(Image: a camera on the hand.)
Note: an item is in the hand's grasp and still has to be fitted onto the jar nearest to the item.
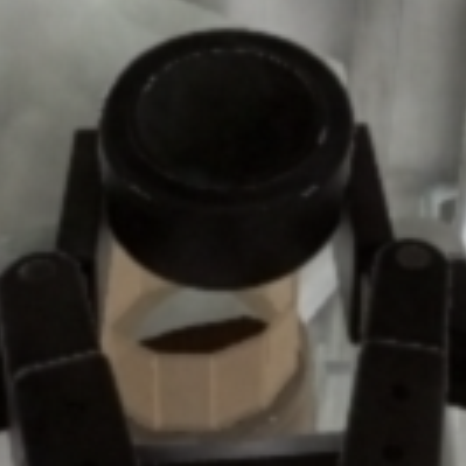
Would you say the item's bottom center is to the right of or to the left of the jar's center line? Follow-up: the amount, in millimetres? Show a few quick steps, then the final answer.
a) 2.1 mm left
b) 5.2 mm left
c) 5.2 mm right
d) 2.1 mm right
Bottom at (226, 187), jar at (197, 277)
Gap along the axis ≈ 12.2 mm
Pushed straight on, it lands at (225, 240)
Its miss has a component of 28.5 px to the right
Scale that way ≈ 5.49 px/mm
Offset = 28.5 / 5.49 = 5.2 mm
=> c

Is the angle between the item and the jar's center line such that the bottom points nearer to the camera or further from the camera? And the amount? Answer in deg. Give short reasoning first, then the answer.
Bottom at (226, 187)
20 mm back along its center line: (228, 111)
If it were straight, that would be at (227, 95)
The difference has a component of 13.6 px nearer to the camera
At about 3.23 px/mm, that's 13.6 / 3.23 = 4.2 mm
Its top leans asin(4.2 / 20) = 12° that way, so its bottom points further from the camera
=> Further, 12°

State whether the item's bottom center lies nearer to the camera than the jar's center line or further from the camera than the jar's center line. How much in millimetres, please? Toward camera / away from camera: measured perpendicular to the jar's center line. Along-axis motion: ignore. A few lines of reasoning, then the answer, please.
Bottom at (226, 187), jar at (197, 277)
Gap along the axis ≈ 12.2 mm
Pushed straight on, it lands at (225, 240)
Its miss has a component of 36.7 px further from the camera
Scale that way ≈ 3.8 px/mm
Offset = 36.7 / 3.8 = 9.7 mm
=> Further, 9.7 mm
